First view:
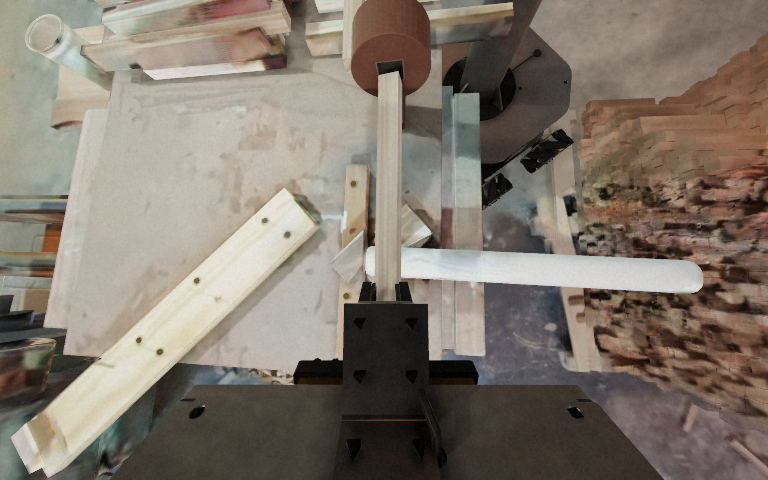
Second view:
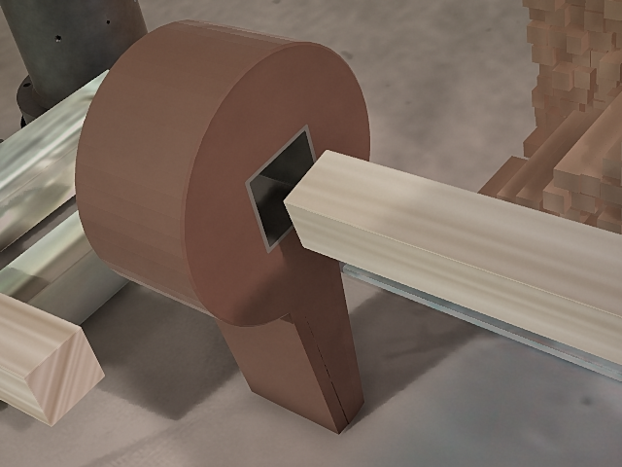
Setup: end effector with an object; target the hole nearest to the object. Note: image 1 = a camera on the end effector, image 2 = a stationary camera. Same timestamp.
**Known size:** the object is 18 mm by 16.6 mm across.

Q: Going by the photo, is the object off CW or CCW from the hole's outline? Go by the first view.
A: It's off 7° CCW.

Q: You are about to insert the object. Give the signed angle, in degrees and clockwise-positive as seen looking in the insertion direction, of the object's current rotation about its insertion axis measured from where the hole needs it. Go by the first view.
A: -7°

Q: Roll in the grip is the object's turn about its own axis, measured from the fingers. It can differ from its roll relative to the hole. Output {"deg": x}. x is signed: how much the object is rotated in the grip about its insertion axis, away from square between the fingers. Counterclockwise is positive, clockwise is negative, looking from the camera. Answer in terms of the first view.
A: {"deg": 15}
